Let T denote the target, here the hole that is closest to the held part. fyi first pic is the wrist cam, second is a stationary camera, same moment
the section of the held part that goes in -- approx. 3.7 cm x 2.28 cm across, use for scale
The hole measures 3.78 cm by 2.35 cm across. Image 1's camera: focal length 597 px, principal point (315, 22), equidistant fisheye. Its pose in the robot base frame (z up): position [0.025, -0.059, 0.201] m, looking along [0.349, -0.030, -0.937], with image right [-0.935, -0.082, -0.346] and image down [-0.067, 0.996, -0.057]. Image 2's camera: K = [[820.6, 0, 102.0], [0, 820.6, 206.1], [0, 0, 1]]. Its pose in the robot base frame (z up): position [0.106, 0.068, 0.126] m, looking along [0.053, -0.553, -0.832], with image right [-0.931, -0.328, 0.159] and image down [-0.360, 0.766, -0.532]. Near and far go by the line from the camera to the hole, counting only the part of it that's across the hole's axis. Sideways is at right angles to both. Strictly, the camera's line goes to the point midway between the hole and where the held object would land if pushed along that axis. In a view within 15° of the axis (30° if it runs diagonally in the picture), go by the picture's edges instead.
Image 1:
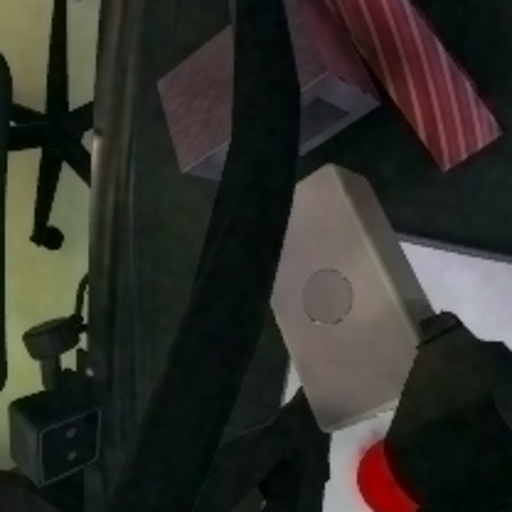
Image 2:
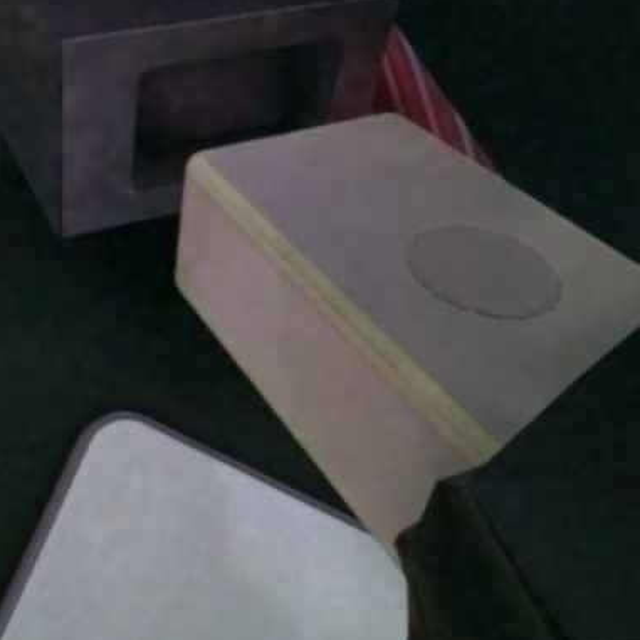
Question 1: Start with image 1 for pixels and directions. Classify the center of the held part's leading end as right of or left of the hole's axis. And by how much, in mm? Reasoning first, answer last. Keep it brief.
Leading end at (303, 196), hole at (287, 135)
Gap along the axis ≈ 20.3 mm
Pushed straight in, it lands at (281, 141)
Its miss has a component of 8.0 px left
Scale that way ≈ 3.06 px/mm
Offset = 8.0 / 3.06 = 2.6 mm
Answer: Left, 2.6 mm
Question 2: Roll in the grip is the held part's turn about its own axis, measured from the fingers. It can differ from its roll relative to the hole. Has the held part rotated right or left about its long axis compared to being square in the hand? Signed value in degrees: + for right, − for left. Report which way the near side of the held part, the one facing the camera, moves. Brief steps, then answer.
Across its leading end, its midline runs from (260, 222) to (348, 167)
Square in the fingers, that would run from (261, 222) to (348, 166)
So it's rolled about 1° right
Answer: 1
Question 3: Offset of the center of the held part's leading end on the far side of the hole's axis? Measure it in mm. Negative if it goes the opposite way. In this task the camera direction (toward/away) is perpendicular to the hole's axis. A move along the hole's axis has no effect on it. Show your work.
Image 1: leading end at (303, 196), hole at (287, 135)
Image 2: leading end at (281, 192), hole at (237, 115)
Let g be the gap along the axis, d the offset away from image 1's camera, and s the offset to the right in image 1
s ≈ -2.6 mm
In image 1 it looks 19.5 mm out along the axis: 0.9 g + 0.43 d = 19.5
In image 2 it looks -3.3 mm across the axis (right is positive): -0.94 d + 0.35 s = -3.3
Solving: g = 20.5 mm, d = 2.5 mm
Answer: 2.5
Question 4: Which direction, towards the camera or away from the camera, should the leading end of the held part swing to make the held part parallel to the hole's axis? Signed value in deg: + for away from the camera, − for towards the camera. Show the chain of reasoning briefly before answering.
If it were straight, the held part would be seen about 70° from end-on
It's seen about 67° from end-on
Its tail end leans 70 - 67 = 3° towards the camera, so its leading end points away from the camera
Answer: -3
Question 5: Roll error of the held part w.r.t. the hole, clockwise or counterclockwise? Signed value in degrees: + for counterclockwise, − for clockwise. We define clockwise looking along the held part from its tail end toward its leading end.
-1
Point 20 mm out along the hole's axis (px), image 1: (309, 189)
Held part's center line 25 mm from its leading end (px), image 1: (332, 266)
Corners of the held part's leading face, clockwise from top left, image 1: (239, 217), (330, 158), (365, 174), (280, 227)
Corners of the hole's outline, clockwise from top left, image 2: (138, 69), (346, 36), (319, 154), (130, 193)
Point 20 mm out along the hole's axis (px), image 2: (301, 180)
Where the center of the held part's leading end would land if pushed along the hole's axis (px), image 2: (218, 124)
